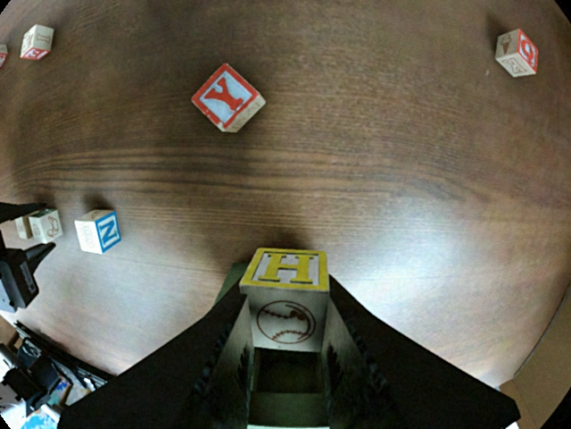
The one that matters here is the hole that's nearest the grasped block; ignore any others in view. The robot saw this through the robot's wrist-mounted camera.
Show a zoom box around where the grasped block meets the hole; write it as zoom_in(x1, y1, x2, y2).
zoom_in(190, 210, 400, 420)
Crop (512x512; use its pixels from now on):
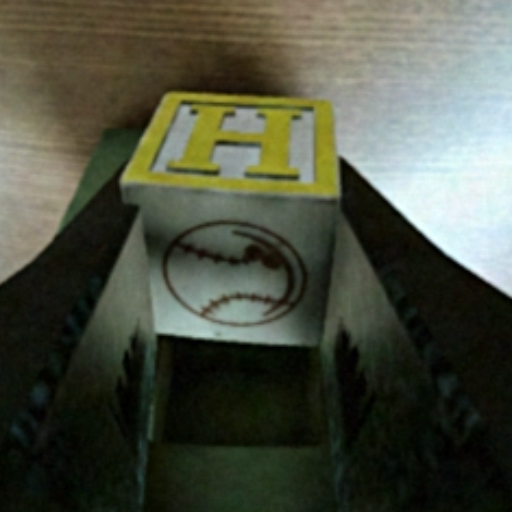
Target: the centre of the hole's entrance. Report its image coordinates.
(237, 380)
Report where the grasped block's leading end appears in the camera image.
(239, 281)
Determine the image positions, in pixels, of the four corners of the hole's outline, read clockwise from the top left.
(166, 320), (313, 323), (324, 446), (145, 440)
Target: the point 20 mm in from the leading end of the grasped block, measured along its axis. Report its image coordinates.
(239, 191)
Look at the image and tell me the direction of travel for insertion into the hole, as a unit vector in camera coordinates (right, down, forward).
[0.00, 0.95, 0.31]
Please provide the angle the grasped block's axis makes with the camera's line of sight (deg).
46
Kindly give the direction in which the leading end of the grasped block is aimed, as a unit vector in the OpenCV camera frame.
[0.00, 0.96, 0.30]
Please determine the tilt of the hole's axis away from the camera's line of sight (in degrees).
36
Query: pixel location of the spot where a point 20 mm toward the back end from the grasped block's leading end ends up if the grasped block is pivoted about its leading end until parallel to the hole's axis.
(240, 192)
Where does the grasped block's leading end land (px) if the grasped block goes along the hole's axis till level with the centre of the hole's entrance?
(238, 350)
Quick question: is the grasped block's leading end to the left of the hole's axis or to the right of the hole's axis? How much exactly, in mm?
0.1 mm right
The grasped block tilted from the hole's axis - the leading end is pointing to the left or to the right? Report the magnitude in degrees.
0°
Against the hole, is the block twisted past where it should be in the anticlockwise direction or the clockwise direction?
clockwise
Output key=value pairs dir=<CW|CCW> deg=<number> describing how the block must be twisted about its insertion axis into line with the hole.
dir=CCW deg=5
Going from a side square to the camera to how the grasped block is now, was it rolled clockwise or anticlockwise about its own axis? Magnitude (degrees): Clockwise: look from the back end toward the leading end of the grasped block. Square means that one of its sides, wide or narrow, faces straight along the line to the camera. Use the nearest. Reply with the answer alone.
6° clockwise
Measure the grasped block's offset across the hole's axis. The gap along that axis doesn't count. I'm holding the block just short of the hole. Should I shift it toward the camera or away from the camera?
I should shift it toward the camera.
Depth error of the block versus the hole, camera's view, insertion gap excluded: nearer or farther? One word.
farther
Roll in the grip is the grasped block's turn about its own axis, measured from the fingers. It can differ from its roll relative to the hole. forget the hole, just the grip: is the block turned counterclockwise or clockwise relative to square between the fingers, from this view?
clockwise
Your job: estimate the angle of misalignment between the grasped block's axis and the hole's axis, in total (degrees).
1
